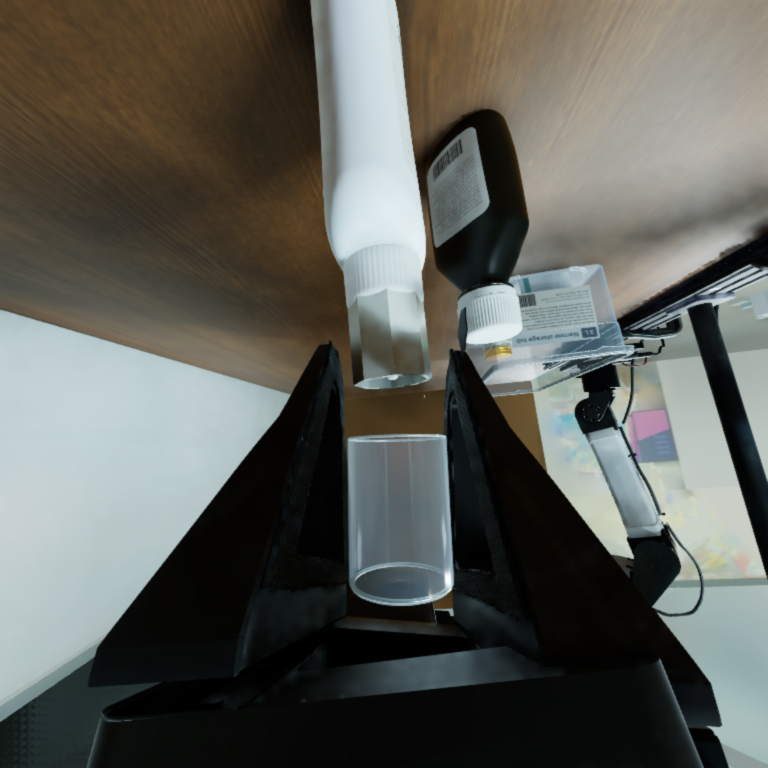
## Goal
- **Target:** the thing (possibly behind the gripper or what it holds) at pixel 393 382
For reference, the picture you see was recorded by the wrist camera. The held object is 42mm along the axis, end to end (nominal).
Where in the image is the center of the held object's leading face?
(396, 437)
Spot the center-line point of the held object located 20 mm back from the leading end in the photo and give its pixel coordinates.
(398, 503)
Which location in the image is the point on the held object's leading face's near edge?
(396, 434)
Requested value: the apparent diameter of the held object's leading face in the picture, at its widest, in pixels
98 px
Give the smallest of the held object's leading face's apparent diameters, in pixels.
5 px
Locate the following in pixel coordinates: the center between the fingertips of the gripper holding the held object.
(393, 357)
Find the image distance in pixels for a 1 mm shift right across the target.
3.1
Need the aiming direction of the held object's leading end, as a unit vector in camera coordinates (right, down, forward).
[-0.02, -0.98, 0.22]
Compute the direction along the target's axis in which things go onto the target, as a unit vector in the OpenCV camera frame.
[-0.09, -0.98, 0.16]
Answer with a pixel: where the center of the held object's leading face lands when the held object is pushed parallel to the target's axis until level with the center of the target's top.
(391, 382)
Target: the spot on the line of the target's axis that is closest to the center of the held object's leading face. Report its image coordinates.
(398, 436)
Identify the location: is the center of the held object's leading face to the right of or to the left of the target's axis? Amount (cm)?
Left, 0.06 cm
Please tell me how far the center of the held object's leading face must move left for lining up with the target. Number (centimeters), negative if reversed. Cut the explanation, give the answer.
-0.06
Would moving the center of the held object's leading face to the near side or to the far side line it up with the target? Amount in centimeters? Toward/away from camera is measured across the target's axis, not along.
Far side, 0.01 cm
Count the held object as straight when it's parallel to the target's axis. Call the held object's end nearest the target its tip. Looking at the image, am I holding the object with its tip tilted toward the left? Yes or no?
No
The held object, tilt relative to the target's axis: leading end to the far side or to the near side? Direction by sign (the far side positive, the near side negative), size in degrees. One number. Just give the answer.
3
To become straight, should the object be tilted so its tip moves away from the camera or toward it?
It should be tilted so its tip moves toward the camera.
